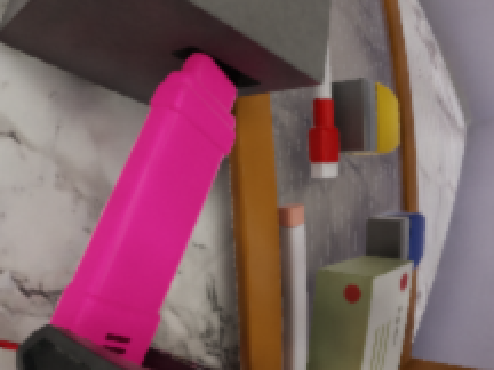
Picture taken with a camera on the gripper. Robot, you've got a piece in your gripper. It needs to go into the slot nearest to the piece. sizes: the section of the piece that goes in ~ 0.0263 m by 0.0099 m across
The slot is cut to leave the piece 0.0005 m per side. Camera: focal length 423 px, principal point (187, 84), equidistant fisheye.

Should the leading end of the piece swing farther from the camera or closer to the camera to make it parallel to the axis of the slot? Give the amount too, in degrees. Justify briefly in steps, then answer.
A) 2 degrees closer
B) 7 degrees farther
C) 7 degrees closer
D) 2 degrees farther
If it were straight, the piece would be seen about 69° from end-on
It's seen about 62° from end-on
Its back end leans 69 - 62 = 7° closer to the camera, so its leading end points farther from the camera
So: C
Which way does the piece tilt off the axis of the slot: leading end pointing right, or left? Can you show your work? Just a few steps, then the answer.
Leading end at (215, 70)
50 mm back along its center line: (141, 242)
If it were straight, that would be at (175, 253)
The difference has a component of 34.7 px left
At about 4.1 px/mm, that's 34.7 / 4.1 = 8.5 mm
Its back end leans asin(8.5 / 50) = 10° that way, so its leading end points right
So: Right
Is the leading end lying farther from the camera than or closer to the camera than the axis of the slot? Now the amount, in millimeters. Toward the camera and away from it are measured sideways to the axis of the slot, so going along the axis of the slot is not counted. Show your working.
Leading end at (215, 70), slot at (217, 69)
Gap along the axis ≈ 1.7 mm
Pushed straight in, it lands at (216, 64)
Its miss has a component of 4.3 px closer to the camera
Scale that way ≈ 1.32 px/mm
Offset = 4.3 / 1.32 = 3.3 mm
So: 3.3 mm closer
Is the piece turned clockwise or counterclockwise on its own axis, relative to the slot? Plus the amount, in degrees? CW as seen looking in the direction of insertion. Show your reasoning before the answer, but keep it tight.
Across its leading end, its midline runs from (206, 70) to (224, 70)
Matched to the slot, that would run from (208, 71) to (223, 68)
So it's rolled about 13° clockwise
So: 13 degrees clockwise
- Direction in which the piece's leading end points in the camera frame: [0.37, -0.83, 0.41]
